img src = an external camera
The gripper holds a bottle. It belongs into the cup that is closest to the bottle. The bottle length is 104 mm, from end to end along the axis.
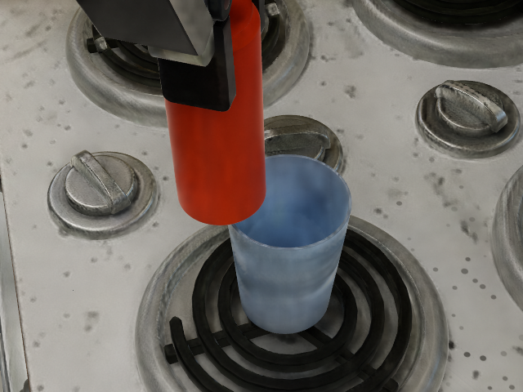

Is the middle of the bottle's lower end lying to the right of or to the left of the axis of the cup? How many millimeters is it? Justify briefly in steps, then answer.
Bottom at [222, 194], cup at [288, 200]
Gap along the axis ≈ 5.0 mm
Pushed straight in, it lands at [222, 203]
Its miss has a component of 65.4 px left
Scale that way ≈ 2.64 px/mm
Offset = 65.4 / 2.64 = 24.8 mm
So: 24.8 mm left
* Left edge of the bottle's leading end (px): [178, 196]
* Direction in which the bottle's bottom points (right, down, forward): [0.03, 0.68, 0.74]
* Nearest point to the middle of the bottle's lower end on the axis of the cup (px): [288, 191]
